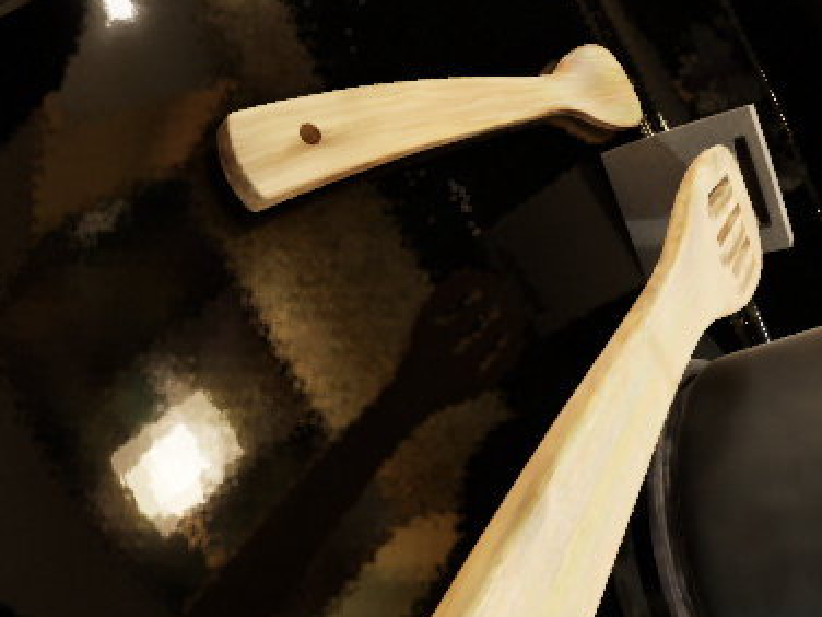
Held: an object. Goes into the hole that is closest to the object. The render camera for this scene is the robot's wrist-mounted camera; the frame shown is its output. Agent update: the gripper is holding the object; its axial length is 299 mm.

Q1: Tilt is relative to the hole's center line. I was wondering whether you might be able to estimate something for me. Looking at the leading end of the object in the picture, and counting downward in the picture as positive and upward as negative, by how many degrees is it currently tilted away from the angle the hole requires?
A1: -4°
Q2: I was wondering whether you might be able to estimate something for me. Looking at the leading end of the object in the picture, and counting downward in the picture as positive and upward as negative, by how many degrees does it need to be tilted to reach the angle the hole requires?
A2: +4°
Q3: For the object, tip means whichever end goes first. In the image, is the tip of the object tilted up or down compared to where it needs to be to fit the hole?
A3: up
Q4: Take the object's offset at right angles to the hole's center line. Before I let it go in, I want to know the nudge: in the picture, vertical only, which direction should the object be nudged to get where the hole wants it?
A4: Up
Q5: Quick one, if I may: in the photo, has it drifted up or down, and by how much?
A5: Down, 2.4 mm
